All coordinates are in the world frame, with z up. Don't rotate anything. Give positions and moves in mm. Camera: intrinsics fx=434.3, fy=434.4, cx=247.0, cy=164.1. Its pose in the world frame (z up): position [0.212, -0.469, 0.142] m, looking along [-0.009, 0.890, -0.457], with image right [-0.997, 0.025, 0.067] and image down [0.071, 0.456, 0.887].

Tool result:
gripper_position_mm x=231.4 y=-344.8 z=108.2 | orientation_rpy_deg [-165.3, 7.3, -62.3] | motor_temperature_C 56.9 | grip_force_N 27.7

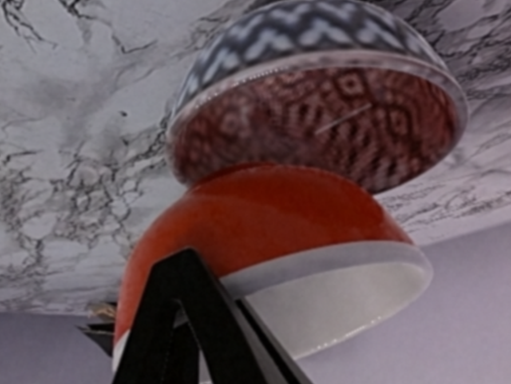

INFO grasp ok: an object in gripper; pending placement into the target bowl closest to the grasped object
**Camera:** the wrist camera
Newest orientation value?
[-165.3, 7.3, -62.3]

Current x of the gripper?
231.4 mm

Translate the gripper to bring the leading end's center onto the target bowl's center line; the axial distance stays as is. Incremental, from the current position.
x=-32.2 y=-19.3 z=0.0
